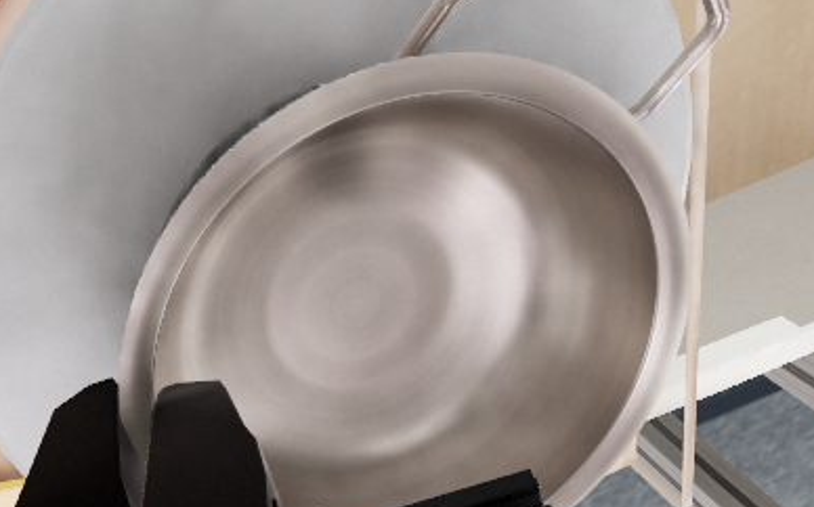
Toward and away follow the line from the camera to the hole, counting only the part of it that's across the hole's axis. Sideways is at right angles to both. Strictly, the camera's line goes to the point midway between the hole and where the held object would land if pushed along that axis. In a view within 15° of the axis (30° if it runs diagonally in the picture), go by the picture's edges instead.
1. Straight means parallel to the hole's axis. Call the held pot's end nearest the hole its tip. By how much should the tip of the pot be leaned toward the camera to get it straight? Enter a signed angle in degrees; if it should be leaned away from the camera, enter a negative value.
5°

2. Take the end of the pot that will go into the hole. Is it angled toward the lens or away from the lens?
Away from the lens

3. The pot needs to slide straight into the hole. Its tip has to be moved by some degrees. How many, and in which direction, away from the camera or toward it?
5 degrees, toward the camera.
